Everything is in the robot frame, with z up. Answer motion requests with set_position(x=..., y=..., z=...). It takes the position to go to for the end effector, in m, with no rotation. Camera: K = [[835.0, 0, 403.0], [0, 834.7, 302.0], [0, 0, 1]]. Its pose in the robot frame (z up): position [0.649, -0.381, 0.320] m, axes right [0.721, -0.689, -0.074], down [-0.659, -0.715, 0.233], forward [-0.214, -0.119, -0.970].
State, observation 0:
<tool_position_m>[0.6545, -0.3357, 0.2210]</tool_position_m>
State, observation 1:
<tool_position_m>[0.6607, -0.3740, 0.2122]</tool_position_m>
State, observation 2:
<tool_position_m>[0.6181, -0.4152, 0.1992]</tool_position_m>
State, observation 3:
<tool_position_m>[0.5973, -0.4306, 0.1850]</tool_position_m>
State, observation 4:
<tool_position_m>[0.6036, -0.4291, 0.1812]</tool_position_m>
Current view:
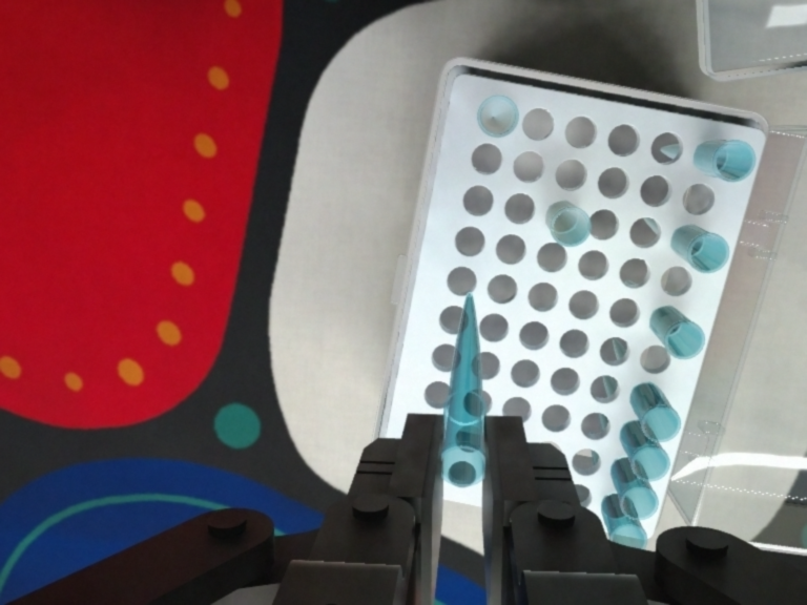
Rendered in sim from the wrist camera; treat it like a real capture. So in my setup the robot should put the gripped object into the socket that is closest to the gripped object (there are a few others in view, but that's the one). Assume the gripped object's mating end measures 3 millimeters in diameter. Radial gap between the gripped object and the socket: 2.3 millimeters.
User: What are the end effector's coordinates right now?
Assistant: [0.6036, -0.4291, 0.1812]
